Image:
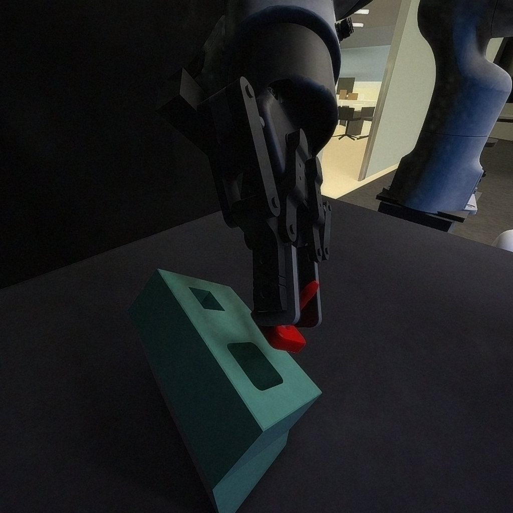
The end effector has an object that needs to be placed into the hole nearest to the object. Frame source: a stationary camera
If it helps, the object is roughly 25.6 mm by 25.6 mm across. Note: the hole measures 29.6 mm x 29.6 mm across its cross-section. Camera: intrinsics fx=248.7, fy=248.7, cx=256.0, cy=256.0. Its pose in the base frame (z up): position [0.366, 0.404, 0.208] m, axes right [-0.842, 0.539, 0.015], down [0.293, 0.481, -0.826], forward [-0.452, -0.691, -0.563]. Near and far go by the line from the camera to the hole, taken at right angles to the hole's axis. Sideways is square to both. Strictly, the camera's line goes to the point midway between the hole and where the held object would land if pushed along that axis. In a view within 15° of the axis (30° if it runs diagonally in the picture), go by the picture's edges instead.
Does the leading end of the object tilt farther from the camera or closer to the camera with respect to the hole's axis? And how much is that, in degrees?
1 degree farther
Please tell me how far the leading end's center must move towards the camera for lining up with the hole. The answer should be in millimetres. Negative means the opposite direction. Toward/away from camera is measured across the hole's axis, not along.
+1.5
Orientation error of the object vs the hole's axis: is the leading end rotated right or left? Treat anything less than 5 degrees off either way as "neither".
neither
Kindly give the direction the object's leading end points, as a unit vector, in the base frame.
[0.67, -0.06, -0.74]
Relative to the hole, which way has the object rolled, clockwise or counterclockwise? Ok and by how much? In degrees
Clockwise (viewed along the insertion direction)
12 degrees clockwise
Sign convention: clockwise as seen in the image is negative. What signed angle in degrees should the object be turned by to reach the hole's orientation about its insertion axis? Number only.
12
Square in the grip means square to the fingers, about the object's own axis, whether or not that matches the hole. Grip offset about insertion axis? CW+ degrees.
+11°
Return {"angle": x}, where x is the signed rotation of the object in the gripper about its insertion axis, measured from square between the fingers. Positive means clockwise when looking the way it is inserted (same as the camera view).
{"angle": 11}
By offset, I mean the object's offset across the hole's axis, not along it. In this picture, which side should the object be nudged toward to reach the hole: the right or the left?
It should be nudged toward the right.
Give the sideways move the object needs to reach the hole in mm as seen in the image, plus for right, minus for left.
+2.7 mm
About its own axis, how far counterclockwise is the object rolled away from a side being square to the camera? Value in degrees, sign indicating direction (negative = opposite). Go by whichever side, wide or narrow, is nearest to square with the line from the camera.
-32
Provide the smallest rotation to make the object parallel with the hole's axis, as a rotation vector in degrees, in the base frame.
[1, -1, 1]
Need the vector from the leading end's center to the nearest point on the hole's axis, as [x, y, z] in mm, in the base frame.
[0.0, 3.1, -0.1]
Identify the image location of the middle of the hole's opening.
(255, 363)
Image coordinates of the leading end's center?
(273, 333)
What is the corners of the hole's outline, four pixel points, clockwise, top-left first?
(223, 343), (253, 341), (285, 382), (258, 392)
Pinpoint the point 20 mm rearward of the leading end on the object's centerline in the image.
(296, 305)
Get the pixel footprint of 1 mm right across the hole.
1.9
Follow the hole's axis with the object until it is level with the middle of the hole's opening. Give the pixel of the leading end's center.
(252, 358)
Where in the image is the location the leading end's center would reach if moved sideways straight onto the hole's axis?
(276, 337)
